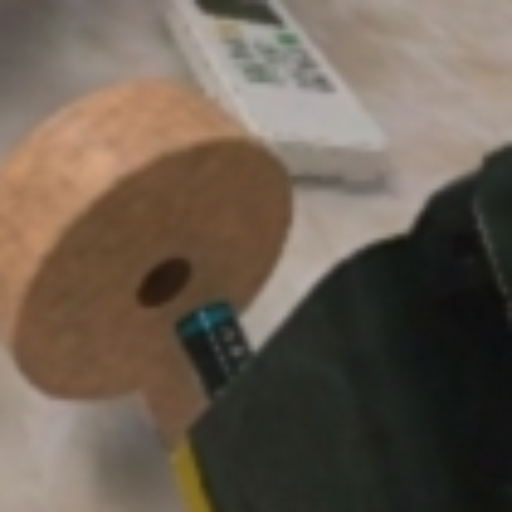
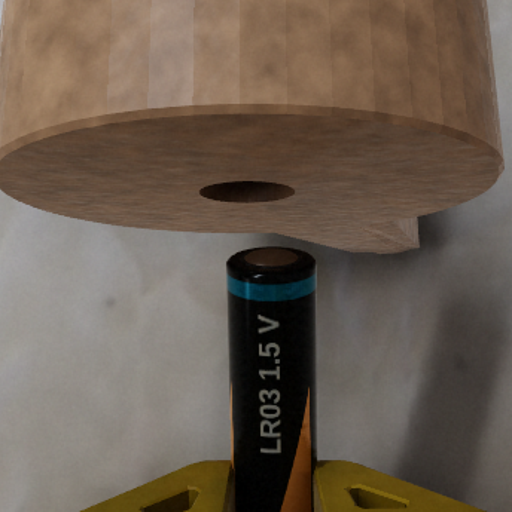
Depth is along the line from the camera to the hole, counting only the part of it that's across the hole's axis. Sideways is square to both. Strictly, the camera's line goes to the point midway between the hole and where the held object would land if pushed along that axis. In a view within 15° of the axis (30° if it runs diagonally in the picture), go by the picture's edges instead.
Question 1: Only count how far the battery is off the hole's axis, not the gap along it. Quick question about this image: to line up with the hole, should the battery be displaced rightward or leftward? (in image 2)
It should be displaced leftward.
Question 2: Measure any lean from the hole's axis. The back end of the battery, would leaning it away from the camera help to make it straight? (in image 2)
No
